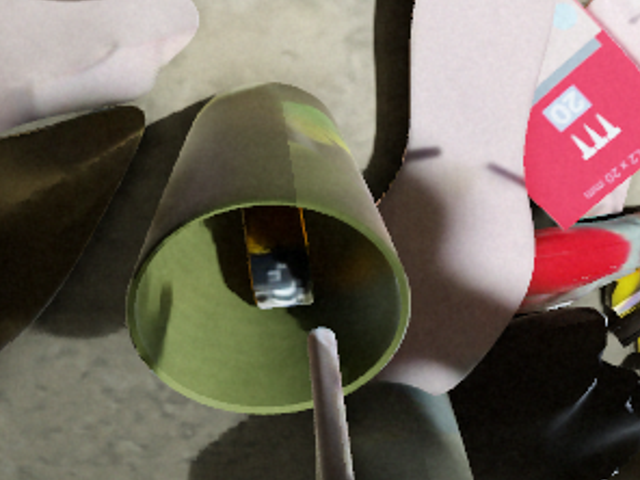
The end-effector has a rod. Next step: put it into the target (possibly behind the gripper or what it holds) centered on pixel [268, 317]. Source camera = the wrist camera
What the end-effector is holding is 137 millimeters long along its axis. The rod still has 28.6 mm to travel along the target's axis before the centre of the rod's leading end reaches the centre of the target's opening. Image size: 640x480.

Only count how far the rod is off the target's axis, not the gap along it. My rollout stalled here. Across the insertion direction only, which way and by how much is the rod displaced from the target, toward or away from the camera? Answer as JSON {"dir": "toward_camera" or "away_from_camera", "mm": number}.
{"dir": "toward_camera", "mm": 14.1}
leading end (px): (320, 335)
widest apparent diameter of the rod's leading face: 28 px
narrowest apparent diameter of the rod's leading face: 20 px
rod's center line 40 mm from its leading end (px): (334, 459)
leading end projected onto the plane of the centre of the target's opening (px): (313, 271)
